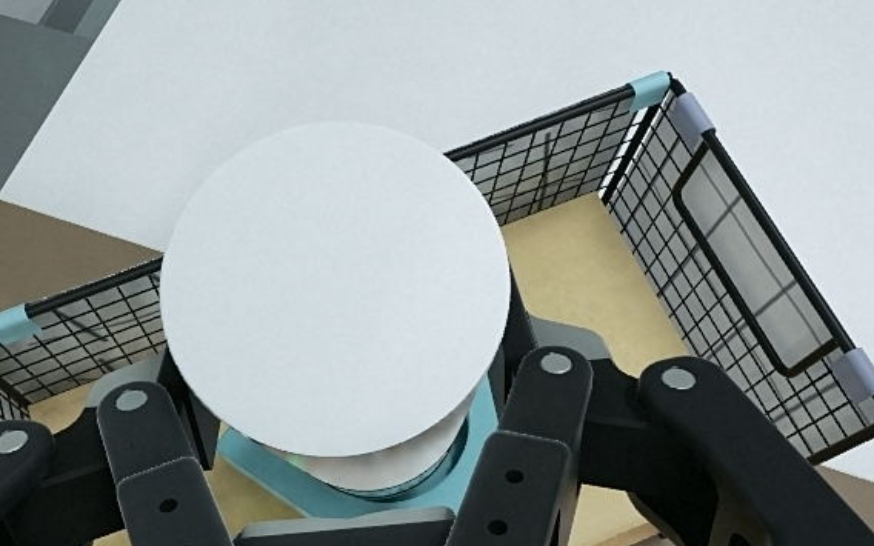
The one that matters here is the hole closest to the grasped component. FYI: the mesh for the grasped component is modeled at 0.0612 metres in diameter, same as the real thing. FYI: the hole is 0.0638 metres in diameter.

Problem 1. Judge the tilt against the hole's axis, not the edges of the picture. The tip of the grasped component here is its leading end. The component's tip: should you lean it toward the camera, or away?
toward

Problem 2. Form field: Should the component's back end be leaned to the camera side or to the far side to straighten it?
The back end should be leaned 9° to the far side.

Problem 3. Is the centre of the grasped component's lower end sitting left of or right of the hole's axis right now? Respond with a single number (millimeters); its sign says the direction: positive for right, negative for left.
-4.0

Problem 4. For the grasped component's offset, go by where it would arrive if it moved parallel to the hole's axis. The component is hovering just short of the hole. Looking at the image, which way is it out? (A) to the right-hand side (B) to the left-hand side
B
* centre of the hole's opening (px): (386, 418)
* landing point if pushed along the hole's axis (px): (376, 422)
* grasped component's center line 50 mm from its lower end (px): (368, 395)
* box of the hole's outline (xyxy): [303, 341, 469, 502]

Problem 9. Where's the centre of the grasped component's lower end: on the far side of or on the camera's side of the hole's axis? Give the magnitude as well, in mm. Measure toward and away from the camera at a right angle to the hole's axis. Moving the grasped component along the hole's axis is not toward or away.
camera's side, 0.4 mm
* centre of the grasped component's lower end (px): (374, 414)
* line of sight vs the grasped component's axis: 7 degrees
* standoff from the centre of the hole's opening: 10.5 mm
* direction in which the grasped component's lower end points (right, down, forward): [0.01, 0.24, 0.97]
